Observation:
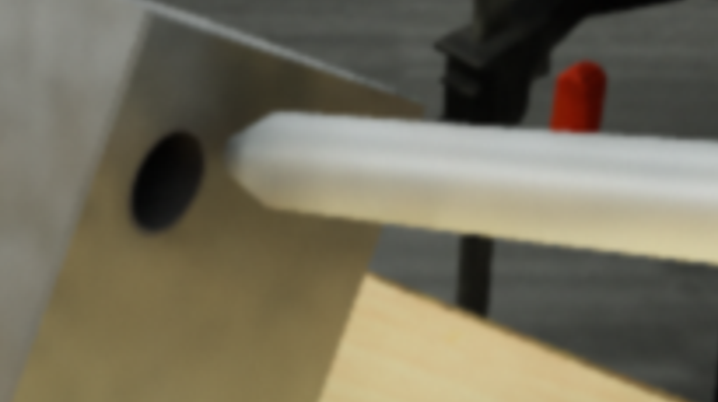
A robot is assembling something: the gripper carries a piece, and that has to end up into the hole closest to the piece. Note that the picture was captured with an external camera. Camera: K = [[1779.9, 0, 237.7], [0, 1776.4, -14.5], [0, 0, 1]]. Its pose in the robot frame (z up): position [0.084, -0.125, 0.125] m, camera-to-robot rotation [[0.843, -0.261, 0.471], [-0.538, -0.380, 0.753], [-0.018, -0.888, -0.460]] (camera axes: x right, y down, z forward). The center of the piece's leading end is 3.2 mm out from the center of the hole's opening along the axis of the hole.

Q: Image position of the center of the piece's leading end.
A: (239, 156)
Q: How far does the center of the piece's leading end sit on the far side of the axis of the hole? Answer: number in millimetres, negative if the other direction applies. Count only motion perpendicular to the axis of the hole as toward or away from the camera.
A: 2.0
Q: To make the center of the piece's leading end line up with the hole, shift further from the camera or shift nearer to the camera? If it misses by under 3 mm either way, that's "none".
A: none
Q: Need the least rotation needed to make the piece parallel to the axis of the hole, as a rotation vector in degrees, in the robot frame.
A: [19, 6, 5]
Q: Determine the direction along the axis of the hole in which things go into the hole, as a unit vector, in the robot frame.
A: [-0.32, 0.95, 0.00]
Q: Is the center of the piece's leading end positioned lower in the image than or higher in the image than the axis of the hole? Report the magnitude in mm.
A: 3.5 mm higher
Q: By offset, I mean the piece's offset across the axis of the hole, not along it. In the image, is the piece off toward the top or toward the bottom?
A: Top
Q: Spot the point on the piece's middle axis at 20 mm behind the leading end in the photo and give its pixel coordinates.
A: (463, 178)
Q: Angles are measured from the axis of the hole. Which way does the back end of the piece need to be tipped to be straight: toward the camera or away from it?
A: The back end needs to be tipped away from the camera.
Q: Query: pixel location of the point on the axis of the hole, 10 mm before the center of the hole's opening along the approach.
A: (284, 233)
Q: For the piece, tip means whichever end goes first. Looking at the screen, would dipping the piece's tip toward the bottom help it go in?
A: No
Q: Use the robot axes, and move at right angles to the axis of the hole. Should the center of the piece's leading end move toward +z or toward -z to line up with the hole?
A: -z
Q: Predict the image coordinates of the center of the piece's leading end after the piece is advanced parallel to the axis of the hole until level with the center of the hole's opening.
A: (203, 140)
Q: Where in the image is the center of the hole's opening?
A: (168, 180)
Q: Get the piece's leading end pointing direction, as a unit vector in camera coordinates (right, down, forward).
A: [-0.67, 0.01, 0.74]
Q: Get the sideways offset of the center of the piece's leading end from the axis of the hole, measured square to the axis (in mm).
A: 4.0
